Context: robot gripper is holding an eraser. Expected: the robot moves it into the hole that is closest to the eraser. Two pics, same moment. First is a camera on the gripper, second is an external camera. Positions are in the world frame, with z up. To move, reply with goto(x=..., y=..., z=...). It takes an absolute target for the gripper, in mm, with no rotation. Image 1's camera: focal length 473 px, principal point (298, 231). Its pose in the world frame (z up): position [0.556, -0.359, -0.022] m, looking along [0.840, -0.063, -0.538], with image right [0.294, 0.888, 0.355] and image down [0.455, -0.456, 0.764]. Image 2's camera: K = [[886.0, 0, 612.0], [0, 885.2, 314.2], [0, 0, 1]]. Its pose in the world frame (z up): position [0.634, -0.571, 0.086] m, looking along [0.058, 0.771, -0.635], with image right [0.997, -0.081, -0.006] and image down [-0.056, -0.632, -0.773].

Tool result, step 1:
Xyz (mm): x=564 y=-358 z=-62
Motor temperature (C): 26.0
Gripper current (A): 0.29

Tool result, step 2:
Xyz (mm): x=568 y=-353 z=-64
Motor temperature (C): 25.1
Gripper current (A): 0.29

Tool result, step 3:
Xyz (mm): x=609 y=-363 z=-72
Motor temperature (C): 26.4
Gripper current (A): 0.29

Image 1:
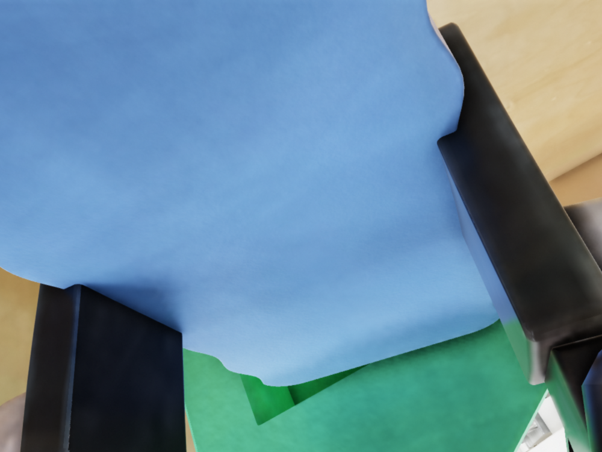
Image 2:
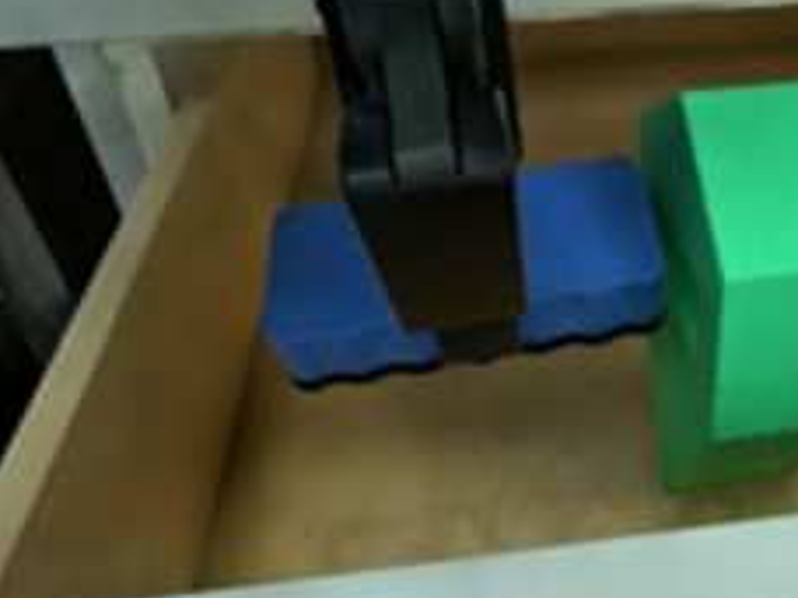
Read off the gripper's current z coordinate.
-72
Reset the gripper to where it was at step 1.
goto(x=564, y=-358, z=-62)
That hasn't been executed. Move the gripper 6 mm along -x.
goto(x=603, y=-363, z=-72)
